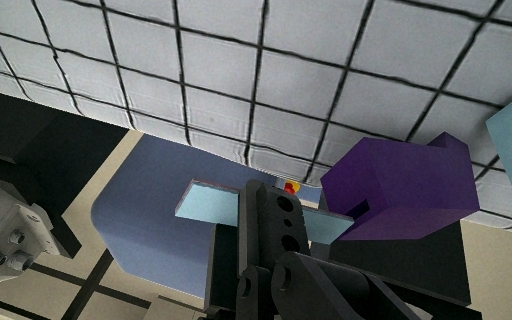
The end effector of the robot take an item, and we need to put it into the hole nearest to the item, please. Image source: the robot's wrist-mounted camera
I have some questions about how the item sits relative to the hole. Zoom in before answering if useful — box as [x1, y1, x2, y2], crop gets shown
[190, 100, 410, 320]
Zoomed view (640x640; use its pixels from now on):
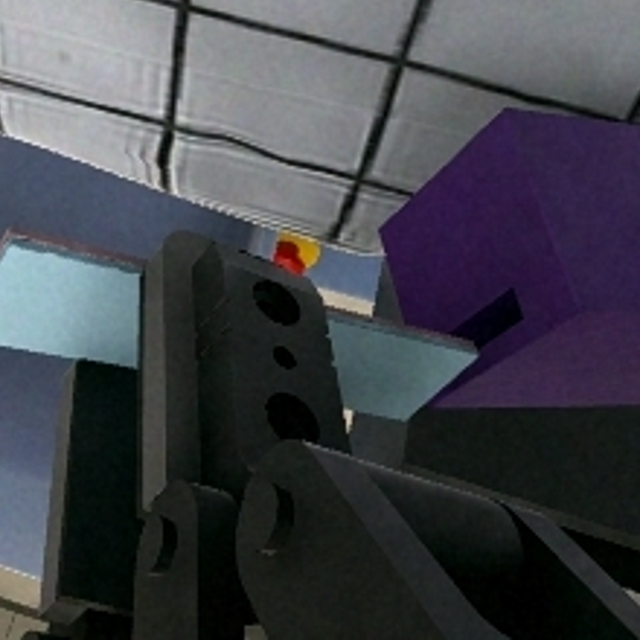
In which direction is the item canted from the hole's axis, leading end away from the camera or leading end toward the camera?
Away
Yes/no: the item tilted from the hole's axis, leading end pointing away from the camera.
Yes
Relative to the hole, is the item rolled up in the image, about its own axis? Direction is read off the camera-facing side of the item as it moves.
Yes
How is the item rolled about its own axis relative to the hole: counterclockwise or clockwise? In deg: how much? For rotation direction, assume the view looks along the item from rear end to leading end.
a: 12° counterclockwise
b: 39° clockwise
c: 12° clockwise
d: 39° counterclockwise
a
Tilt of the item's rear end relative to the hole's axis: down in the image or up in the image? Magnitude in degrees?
10° up
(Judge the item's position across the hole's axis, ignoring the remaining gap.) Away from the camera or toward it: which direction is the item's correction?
Toward the camera.
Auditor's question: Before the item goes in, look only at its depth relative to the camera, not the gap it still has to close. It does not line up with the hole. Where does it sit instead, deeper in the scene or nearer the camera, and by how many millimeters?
Deeper in the scene, 3 mm
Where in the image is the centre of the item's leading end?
[437, 382]
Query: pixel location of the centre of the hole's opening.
[476, 331]
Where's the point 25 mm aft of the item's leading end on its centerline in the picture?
[311, 354]
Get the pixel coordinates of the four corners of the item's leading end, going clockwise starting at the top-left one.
[399, 407], [473, 340], [479, 355], [404, 421]
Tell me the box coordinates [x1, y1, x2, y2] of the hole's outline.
[434, 286, 523, 372]
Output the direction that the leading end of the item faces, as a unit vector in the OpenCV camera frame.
[0.87, 0.26, 0.43]
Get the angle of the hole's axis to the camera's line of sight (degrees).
51
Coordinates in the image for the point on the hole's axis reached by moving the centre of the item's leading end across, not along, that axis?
[449, 331]
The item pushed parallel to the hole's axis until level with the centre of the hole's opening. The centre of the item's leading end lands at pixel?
[464, 382]
